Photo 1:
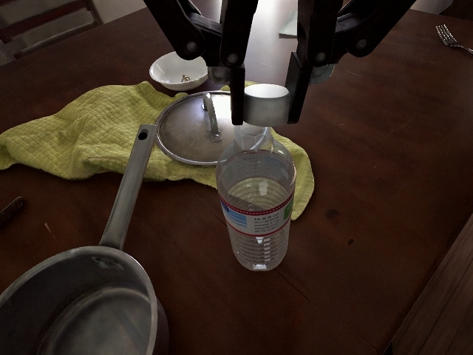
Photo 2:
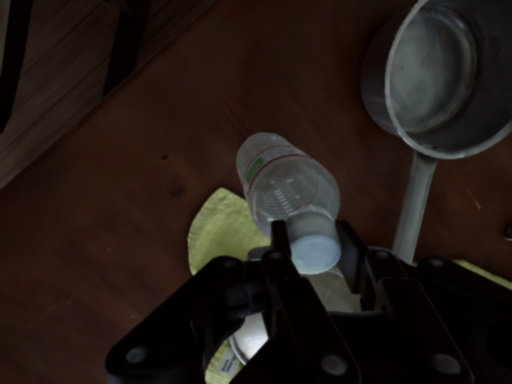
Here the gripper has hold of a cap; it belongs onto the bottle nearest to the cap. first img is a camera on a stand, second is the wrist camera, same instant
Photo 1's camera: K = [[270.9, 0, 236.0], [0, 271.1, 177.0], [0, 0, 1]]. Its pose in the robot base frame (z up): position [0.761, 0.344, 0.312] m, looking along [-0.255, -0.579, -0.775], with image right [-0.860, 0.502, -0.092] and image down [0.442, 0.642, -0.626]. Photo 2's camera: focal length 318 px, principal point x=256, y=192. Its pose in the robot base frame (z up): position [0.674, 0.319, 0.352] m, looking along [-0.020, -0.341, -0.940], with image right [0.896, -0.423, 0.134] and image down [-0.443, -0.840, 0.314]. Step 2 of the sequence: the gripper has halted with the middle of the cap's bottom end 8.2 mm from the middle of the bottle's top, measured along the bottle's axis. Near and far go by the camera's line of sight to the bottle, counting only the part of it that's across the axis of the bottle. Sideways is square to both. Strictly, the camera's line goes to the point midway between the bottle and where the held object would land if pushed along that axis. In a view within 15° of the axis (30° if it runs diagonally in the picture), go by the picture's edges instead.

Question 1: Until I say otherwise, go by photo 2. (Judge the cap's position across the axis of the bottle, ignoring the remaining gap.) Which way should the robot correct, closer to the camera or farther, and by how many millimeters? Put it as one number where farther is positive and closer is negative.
+7.5 mm
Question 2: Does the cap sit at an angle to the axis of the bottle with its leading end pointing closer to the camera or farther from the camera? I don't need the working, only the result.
closer
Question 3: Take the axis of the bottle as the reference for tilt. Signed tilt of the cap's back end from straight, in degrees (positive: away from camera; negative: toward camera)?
+9°
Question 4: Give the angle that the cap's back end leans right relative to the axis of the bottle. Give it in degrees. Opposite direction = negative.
-14
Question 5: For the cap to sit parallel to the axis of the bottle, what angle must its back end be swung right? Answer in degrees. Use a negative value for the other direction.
14
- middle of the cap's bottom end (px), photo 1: x=264, y=117
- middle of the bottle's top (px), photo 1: x=252, y=125
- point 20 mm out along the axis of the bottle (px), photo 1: x=250, y=99
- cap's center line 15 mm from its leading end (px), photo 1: x=266, y=93
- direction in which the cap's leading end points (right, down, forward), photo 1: [0.00, 0.82, 0.57]
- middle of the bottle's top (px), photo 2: x=316, y=231
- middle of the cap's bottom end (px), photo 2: x=307, y=233
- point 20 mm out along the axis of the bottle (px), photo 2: x=328, y=248
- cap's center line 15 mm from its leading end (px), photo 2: x=311, y=253
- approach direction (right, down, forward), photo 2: [-0.13, -0.31, 0.94]
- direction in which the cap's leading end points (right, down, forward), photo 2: [-0.02, -0.56, 0.83]
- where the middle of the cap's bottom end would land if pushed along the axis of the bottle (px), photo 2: x=303, y=226
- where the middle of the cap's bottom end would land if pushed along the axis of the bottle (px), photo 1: x=264, y=127
